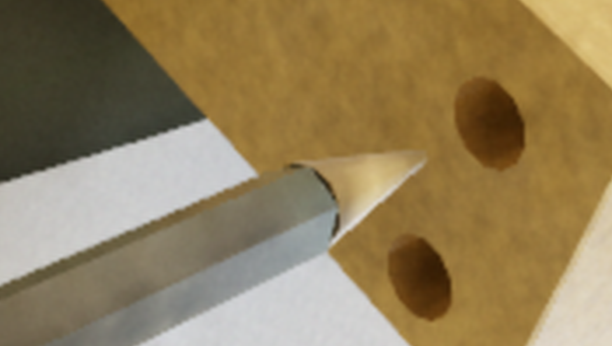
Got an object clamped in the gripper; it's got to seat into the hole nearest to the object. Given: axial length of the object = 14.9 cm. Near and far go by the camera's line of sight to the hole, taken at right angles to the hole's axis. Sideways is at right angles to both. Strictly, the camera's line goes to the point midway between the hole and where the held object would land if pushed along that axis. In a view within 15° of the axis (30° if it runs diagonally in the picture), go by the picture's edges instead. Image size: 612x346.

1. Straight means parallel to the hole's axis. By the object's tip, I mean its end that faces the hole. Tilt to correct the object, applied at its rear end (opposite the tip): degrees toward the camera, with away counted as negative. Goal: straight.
-15°
